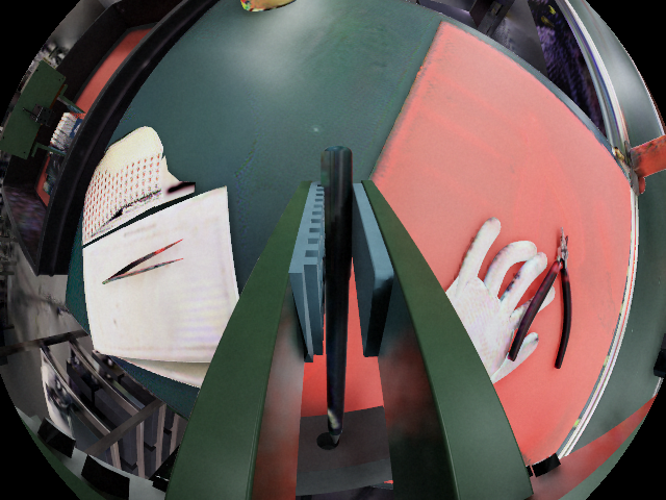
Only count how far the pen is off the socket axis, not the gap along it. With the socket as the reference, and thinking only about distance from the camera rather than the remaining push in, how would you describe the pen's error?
Closer to the camera than the target
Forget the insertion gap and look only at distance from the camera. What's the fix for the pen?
Move it away from the camera.
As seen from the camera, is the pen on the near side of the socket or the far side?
near
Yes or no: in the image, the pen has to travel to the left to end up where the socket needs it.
Yes
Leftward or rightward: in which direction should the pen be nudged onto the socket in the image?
Leftward
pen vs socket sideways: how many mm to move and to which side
4.1 mm, left
